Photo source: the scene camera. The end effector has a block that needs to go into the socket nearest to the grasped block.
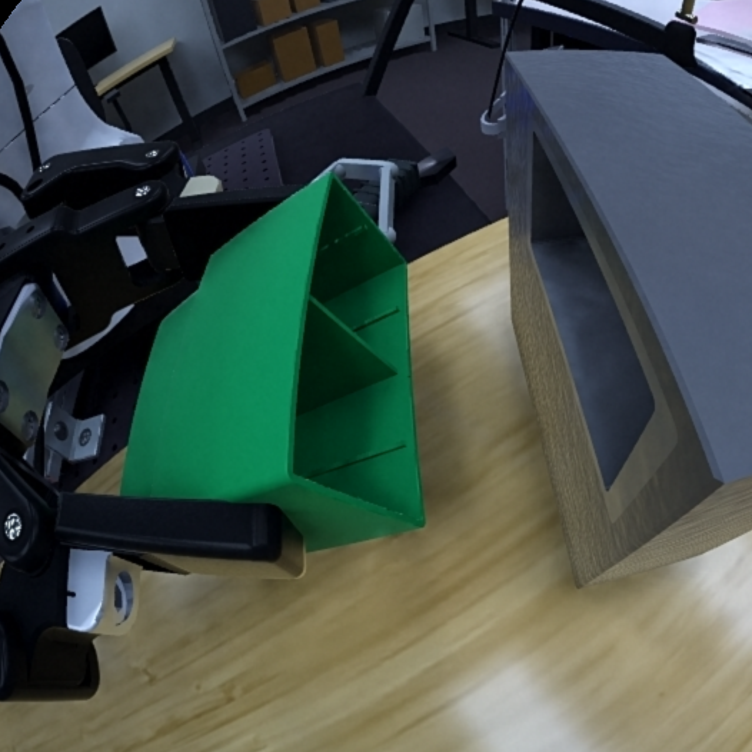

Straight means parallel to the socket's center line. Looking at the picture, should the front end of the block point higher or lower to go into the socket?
lower
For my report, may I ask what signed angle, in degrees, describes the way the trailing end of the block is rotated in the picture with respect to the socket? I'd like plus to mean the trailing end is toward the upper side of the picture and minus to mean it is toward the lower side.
-12°
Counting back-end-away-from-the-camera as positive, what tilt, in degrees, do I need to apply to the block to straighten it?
-16 degrees
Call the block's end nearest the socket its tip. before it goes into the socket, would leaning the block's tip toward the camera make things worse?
yes
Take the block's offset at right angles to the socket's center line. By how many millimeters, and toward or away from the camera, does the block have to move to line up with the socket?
2.0 mm away from the camera.
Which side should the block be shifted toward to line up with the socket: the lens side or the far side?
the far side
